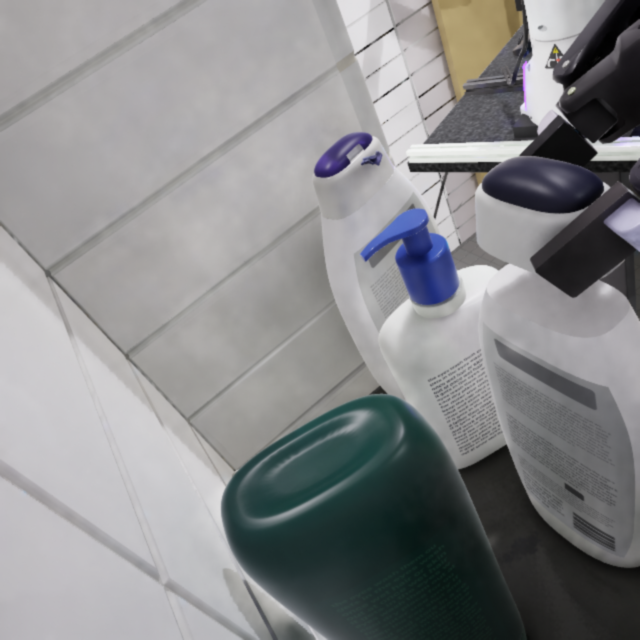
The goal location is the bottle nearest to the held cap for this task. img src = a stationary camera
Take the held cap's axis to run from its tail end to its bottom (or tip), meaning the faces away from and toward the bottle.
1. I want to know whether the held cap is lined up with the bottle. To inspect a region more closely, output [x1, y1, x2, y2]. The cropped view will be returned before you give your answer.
[330, 90, 640, 400]
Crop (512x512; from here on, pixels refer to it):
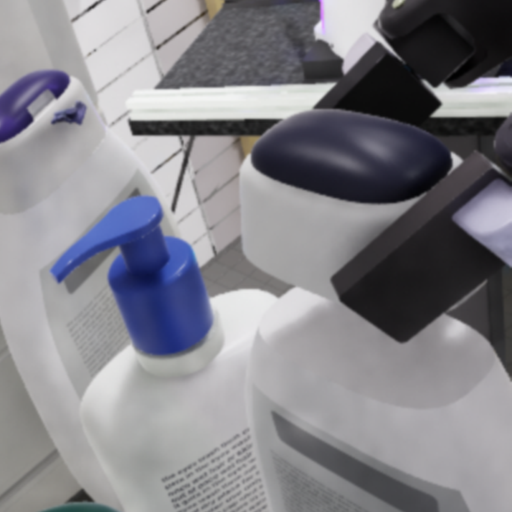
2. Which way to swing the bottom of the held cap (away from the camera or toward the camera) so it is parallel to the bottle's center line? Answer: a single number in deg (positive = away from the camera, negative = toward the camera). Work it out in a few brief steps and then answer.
Bottom at [356, 253]
30 mm back along its center line: [342, 144]
If it were straight, that would be at [338, 147]
The difference has a component of 2.2 px away from the camera
At about 2.52 px/mm, that's 2.2 / 2.52 = 0.9 mm
Its tail end leans asin(0.9 / 30) = 2° that way, so its bottom points toward the camera
Answer: 2
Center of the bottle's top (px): [367, 338]
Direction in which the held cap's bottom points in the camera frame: [0.35, 0.71, 0.61]
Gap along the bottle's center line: 26.4 mm
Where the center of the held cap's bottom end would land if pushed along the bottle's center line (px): [370, 333]
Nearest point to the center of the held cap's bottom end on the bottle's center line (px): [353, 259]
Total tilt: 3°
